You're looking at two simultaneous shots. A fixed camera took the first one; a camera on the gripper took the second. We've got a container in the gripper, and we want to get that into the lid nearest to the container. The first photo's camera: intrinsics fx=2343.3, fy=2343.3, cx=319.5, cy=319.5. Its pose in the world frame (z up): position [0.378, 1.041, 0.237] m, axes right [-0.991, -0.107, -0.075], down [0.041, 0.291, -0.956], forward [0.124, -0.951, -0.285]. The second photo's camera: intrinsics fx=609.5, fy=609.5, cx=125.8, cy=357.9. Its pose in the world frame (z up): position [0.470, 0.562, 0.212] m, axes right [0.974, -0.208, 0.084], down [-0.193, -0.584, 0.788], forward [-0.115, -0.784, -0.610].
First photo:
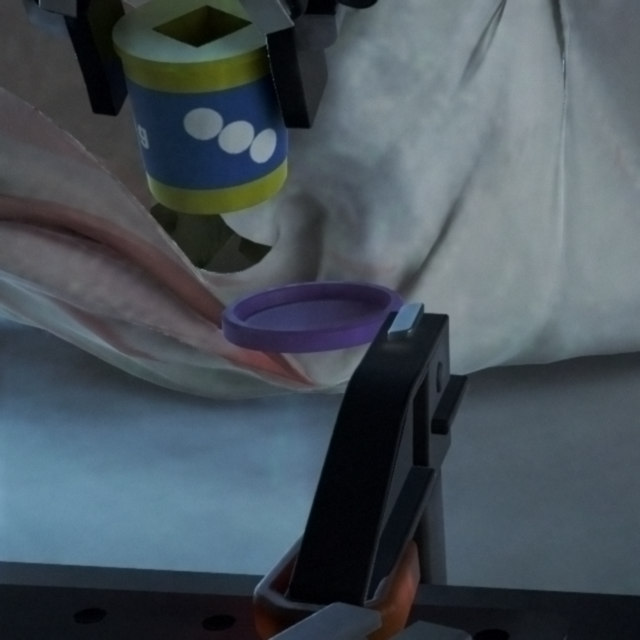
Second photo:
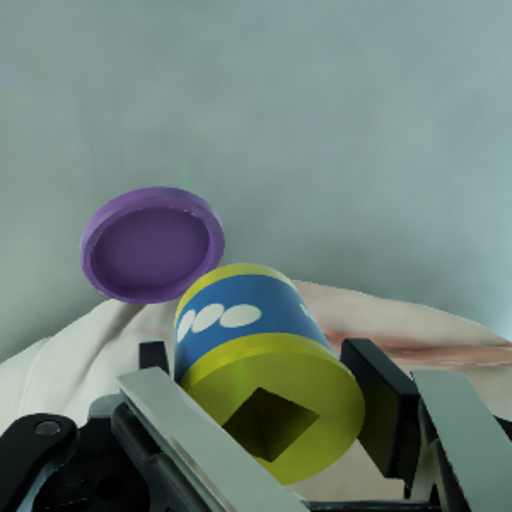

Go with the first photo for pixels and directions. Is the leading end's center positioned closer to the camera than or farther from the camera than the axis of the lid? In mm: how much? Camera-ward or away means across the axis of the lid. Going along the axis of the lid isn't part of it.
Closer, 1 mm
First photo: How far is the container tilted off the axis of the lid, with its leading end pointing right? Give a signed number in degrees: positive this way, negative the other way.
+1
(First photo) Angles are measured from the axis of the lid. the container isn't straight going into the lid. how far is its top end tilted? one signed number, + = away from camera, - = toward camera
-15°
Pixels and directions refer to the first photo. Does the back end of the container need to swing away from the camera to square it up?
Yes
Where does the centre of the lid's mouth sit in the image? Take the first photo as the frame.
(312, 305)
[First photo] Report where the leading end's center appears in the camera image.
(218, 182)
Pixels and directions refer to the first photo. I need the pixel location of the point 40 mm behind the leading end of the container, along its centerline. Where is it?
(203, 51)
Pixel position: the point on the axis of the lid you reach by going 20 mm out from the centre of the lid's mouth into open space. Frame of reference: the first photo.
(306, 236)
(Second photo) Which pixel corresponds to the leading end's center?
(236, 315)
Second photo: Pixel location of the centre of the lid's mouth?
(153, 256)
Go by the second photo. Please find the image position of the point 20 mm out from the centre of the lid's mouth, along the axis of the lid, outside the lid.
(159, 298)
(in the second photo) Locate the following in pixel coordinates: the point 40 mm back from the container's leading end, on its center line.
(260, 403)
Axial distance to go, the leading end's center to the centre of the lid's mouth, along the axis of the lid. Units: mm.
38 mm
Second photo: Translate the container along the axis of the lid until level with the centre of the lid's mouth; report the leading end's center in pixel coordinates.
(215, 233)
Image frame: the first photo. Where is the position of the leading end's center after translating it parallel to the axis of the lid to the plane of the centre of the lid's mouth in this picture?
(230, 313)
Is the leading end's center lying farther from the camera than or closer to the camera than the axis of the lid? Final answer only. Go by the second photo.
Closer
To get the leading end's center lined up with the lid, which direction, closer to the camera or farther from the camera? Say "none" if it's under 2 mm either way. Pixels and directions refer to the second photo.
Farther
